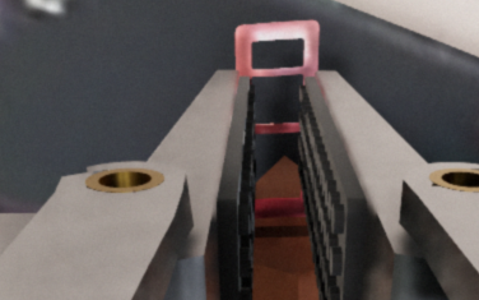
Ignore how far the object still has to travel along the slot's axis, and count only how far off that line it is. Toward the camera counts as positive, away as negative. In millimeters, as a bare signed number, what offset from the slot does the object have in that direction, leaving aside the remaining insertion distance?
-2.1

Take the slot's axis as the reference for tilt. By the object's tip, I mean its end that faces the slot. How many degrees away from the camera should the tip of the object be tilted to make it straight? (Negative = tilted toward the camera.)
9°

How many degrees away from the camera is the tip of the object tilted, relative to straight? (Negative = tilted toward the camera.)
-9°

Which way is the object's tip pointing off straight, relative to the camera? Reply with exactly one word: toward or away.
toward

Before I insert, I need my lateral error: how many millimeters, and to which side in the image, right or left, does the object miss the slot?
3.8 mm, left
